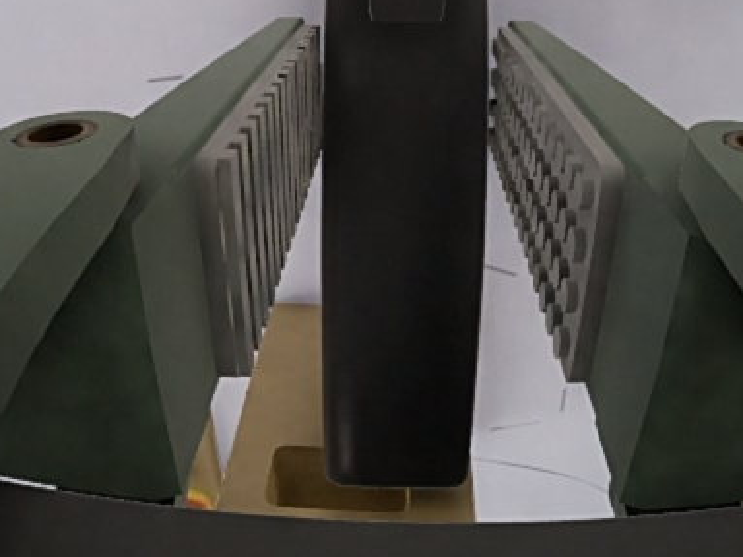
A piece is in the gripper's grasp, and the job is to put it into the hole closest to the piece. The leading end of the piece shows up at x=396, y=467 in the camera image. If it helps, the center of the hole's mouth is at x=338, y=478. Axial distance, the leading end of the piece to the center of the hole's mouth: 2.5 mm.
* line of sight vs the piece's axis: 55 degrees
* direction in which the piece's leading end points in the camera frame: [0.00, 0.97, 0.25]
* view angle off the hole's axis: 42 degrees
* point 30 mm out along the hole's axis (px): x=337, y=369
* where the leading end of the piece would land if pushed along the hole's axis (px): x=395, y=475
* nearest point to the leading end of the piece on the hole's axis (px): x=338, y=470
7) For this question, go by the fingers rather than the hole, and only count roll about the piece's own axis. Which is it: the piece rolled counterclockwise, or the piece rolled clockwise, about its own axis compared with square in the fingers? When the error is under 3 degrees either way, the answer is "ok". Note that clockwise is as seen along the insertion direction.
ok
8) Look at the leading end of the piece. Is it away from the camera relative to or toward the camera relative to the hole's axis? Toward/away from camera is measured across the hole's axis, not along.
away
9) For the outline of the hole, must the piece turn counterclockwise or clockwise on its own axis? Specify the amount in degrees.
0 degrees
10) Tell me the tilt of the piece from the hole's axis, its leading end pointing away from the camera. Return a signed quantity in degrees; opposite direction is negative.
-12
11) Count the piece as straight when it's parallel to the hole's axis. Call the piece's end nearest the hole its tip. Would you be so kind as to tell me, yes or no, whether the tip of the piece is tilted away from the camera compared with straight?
No
